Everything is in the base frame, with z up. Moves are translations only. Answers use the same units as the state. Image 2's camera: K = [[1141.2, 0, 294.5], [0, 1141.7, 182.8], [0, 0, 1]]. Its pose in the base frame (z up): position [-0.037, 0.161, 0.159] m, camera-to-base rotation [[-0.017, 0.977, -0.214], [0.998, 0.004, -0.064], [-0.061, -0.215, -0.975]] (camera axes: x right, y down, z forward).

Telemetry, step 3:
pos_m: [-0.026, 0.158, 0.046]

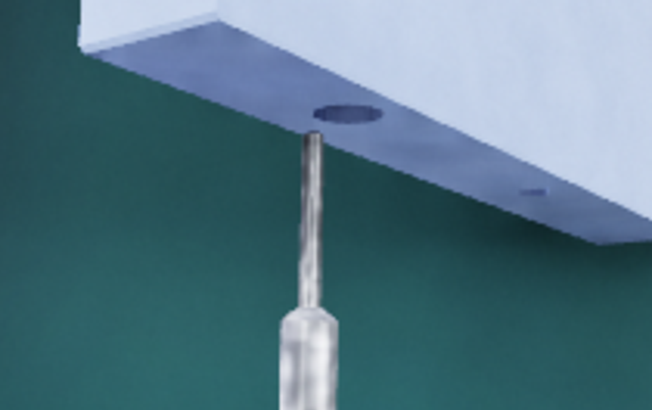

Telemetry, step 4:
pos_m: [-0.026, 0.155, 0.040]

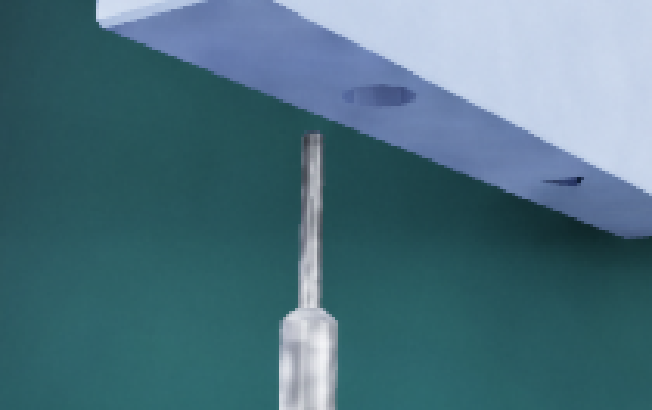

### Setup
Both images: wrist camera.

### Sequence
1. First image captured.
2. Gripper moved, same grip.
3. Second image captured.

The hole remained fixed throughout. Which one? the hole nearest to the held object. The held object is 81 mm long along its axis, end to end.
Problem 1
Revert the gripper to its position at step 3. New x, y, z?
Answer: [-0.026, 0.158, 0.046]
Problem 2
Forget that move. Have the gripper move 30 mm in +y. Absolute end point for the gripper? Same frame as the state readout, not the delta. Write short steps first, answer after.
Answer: Now at [-0.026, 0.155, 0.040]
Move by [0.000, 0.030, 0.000]
x: -0.026 + 0.000 = -0.026
y: 0.155 + 0.030 = 0.185
z: 0.040 + 0.000 = 0.040
Answer: [-0.026, 0.185, 0.040]
